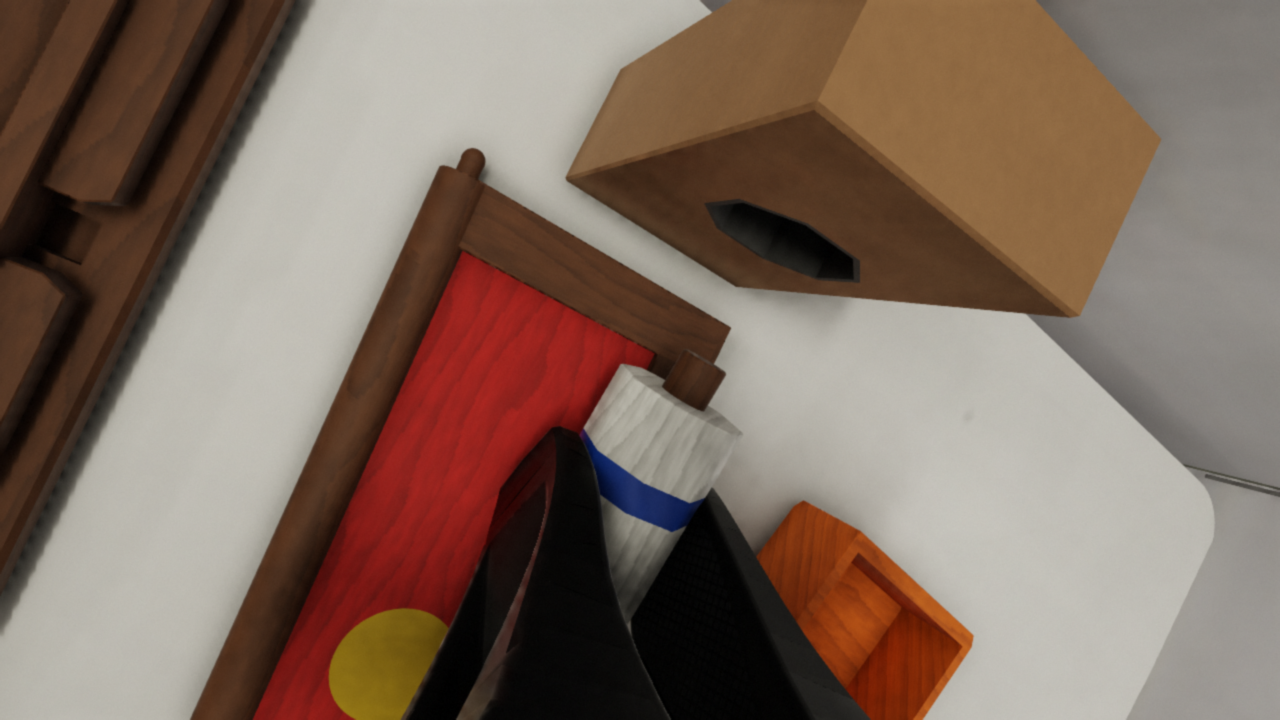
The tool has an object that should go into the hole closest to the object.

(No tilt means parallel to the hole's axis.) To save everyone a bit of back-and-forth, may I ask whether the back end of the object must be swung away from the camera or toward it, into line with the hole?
Toward
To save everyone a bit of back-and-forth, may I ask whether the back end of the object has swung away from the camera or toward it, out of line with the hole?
Away
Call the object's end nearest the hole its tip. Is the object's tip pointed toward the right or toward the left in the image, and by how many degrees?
Toward the right, 5°
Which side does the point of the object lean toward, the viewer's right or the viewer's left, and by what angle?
The viewer's right, 5°
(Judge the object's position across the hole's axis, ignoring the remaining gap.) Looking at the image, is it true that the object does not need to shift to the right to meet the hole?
No
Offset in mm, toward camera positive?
-4 mm
